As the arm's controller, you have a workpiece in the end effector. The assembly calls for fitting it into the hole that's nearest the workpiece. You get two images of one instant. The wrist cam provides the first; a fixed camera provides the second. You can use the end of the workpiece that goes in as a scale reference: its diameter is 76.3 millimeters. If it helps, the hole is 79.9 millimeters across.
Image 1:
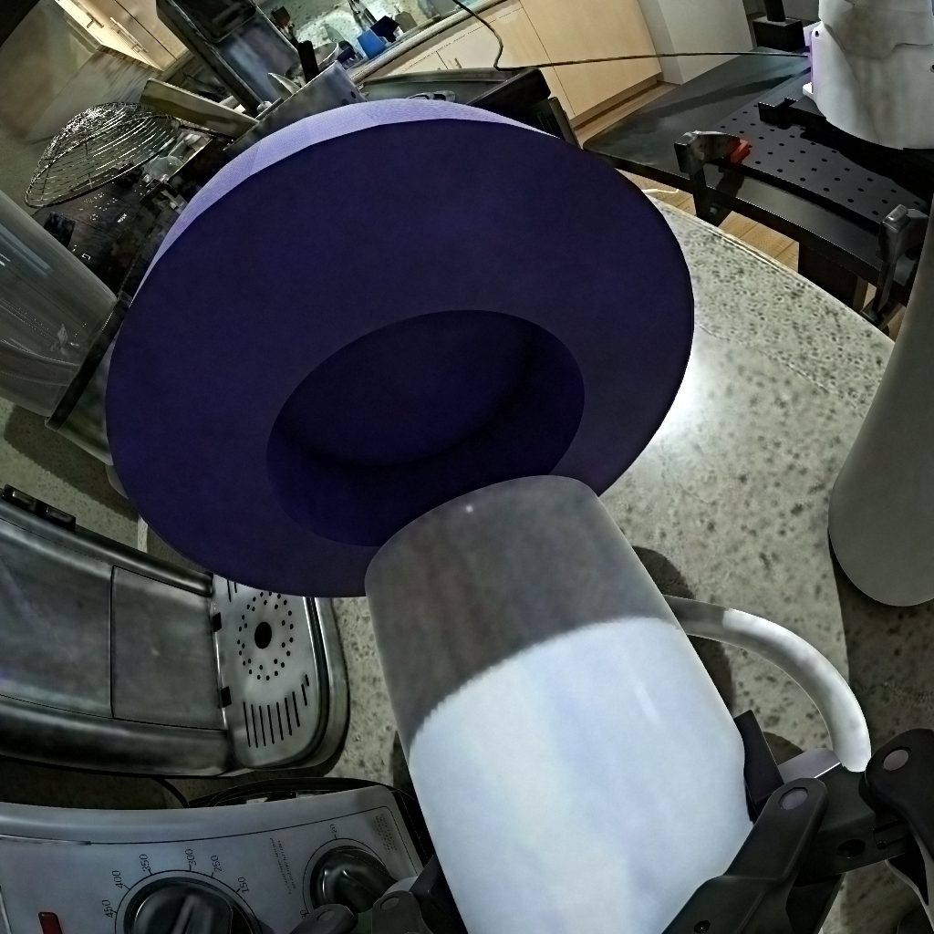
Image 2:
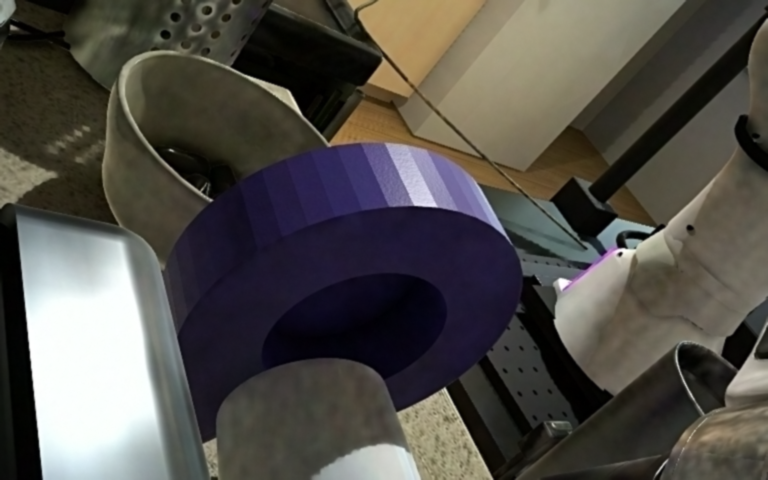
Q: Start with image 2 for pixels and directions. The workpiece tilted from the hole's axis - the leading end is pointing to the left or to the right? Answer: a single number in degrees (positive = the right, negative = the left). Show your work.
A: Leading end at (301, 400)
30 mm back along its center line: (315, 466)
If it were straight, that would be at (319, 464)
The difference has a component of 5.2 px to the left
At about 2.54 px/mm, that's 5.2 / 2.54 = 2.0 mm
Its rear end leans asin(2.0 / 30) = 4° that way, so its leading end points to the right
=> +4

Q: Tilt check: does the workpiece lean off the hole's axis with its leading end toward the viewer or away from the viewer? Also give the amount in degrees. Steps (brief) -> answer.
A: If it were straight, the workpiece would be seen about 59° from end-on
It's seen about 62° from end-on
Its rear end leans 62 - 59 = 3° away from the viewer, so its leading end points toward the viewer
=> toward, 3 degrees

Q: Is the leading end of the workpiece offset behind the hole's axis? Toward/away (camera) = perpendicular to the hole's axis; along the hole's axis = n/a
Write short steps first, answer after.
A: Image 2: leading end at (301, 400), hole at (356, 338)
Image 1: leading end at (480, 543), hole at (435, 455)
Let g be the gap along the axis, d the offset away from image 2's camera, and s the offset to the right in image 2
s ≈ -29.7 mm
In image 2 it looks 16.8 mm out along the axis: 0.83 g + 0.55 d + 0.03 s = 16.8
In image 1 it looks 2.9 mm across the axis (right is positive): 0.89 d + 0.45 s = 2.9
Solving: g = 9.2 mm, d = 18.3 mm
=> yes
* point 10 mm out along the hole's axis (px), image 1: (448, 487)
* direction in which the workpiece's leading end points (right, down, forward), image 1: [-0.34, -0.78, 0.51]
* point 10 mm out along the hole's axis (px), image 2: (363, 357)
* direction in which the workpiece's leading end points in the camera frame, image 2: [-0.24, -0.76, 0.61]
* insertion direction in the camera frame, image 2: [-0.30, -0.71, 0.63]
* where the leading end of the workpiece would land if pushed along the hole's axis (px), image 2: (296, 383)
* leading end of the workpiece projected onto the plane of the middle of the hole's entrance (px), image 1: (470, 518)

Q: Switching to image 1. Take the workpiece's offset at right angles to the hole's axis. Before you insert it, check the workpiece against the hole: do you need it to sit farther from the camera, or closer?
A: Closer

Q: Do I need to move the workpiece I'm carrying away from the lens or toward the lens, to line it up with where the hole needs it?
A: I need to move it toward the lens.
